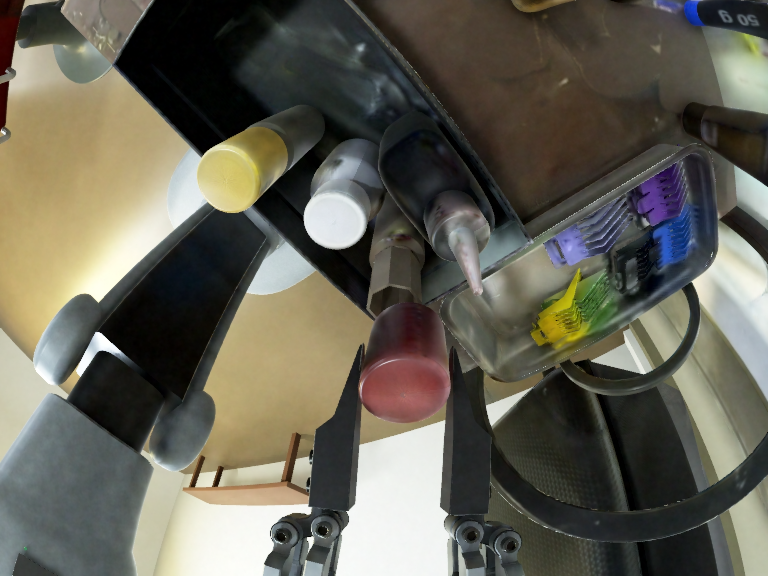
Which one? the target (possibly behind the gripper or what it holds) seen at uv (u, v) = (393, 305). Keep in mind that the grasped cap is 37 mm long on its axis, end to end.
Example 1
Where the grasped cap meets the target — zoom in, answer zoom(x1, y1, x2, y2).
zoom(320, 210, 550, 440)
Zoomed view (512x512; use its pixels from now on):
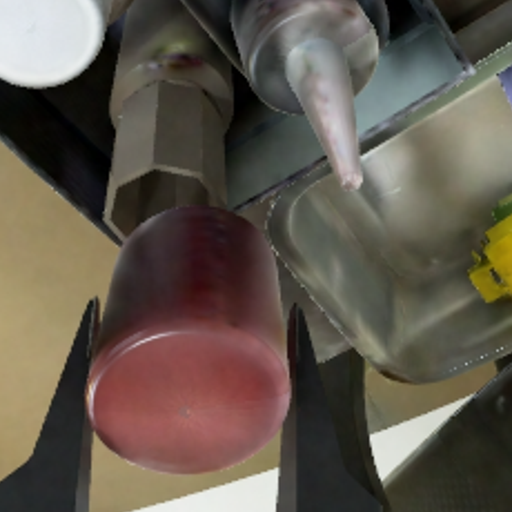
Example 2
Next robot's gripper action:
Tilt the grasped cap's tail end 13° to the far side, pivoting on its leading end. Move the grasped cap 6 mm left and 2 mm to the far side. Then push it straight on.
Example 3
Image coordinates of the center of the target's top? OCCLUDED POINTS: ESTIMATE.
(164,213)
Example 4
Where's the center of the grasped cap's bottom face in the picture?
(194,278)
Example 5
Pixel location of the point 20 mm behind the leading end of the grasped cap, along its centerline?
(194,342)
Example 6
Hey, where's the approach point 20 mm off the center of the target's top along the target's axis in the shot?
(160,280)
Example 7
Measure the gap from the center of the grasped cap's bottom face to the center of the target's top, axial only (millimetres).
21 mm
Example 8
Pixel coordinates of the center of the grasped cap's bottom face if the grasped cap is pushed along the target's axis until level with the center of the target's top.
(195,206)
